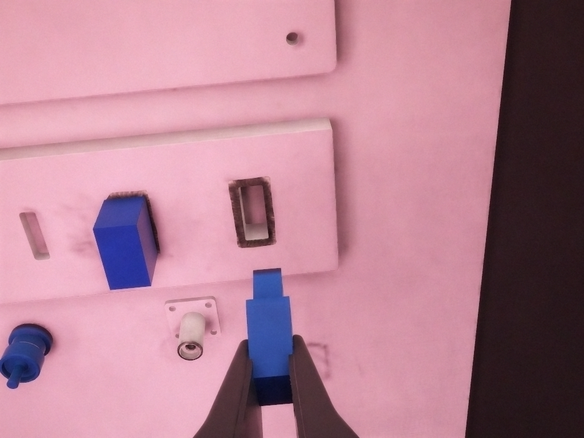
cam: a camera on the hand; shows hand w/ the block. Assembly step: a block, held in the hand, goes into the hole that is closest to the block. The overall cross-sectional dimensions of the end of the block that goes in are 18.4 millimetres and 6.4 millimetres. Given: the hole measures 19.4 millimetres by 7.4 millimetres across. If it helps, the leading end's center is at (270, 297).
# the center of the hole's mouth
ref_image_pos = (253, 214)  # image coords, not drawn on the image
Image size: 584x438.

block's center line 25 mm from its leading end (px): (274, 384)
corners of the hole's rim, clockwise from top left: (237, 187), (262, 184), (269, 239), (245, 242)
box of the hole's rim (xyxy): [237, 184, 269, 242]
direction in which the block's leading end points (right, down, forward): [-0.06, -0.63, 0.78]
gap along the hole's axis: 44 mm
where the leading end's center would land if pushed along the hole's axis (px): (265, 204)
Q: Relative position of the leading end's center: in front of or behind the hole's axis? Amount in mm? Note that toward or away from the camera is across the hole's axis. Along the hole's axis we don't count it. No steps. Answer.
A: in front, 3 mm
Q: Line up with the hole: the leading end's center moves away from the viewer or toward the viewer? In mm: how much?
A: away, 3 mm
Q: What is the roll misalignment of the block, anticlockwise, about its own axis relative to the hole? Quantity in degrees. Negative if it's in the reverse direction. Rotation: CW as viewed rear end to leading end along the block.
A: 0
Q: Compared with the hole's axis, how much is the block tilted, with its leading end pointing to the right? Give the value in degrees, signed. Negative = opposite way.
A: 0
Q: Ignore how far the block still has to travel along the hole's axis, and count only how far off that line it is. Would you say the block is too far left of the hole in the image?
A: No
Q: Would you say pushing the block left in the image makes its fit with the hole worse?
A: No
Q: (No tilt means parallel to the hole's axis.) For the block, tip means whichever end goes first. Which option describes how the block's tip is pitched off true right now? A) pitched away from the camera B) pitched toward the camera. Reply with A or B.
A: B
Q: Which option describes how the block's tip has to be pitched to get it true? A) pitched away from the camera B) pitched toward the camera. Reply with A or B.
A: A
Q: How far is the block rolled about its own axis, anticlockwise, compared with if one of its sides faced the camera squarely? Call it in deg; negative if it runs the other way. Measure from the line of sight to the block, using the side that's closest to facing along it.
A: 3
